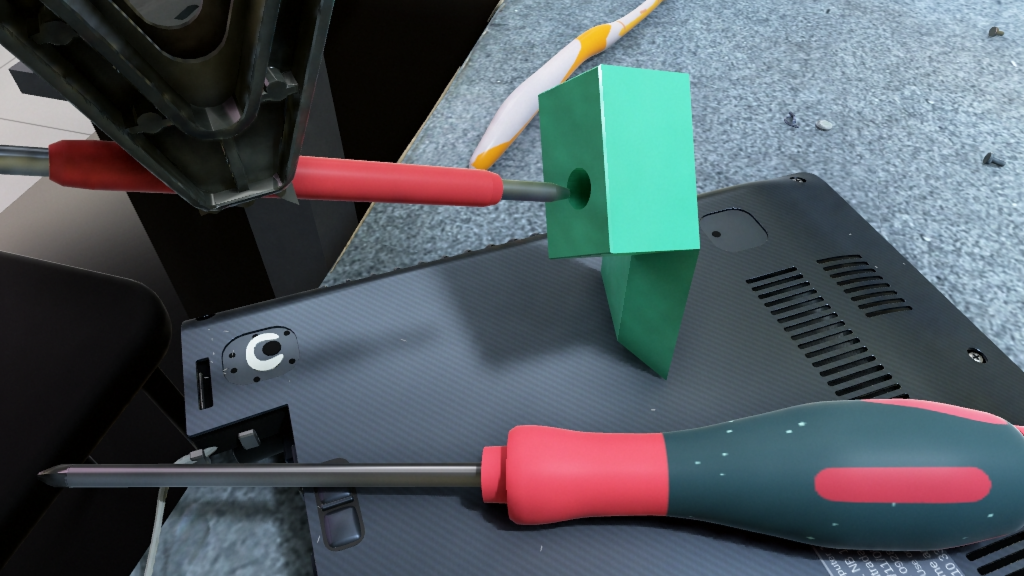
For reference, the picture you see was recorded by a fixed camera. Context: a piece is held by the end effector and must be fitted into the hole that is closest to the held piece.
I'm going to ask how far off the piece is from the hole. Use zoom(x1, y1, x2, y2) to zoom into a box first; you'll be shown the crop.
zoom(430, 110, 640, 320)
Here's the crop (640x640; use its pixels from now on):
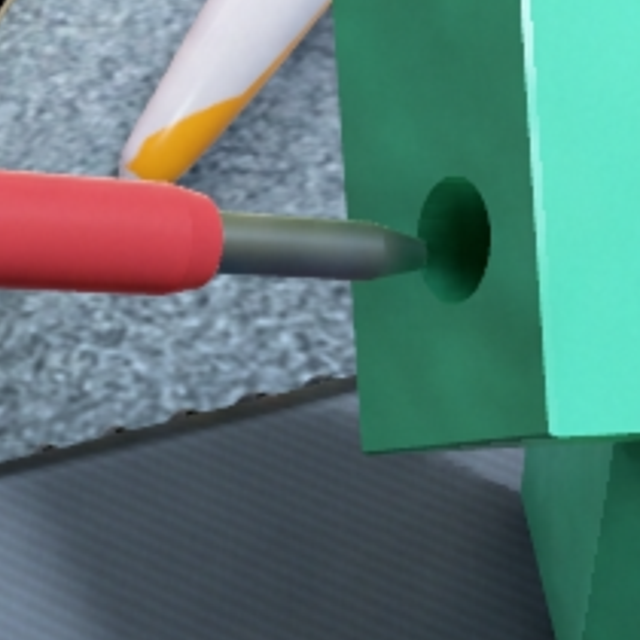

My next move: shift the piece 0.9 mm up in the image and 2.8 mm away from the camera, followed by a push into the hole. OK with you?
Not yet. Tilt the piece's rear end 3 degrees down in the image and 4 degrees away from the camera, pivoting on its leading end. Then make that move, and push it straight in.

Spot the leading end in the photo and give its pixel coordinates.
(418, 254)

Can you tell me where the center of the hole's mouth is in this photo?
(452, 240)

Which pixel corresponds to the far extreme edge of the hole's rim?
(416, 240)

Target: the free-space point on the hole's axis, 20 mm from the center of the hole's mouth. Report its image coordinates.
(183, 239)

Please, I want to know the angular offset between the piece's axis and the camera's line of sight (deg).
52 degrees

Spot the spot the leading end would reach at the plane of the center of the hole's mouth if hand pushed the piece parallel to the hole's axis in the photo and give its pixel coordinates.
(478, 254)

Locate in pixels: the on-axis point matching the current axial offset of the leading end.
(394, 240)
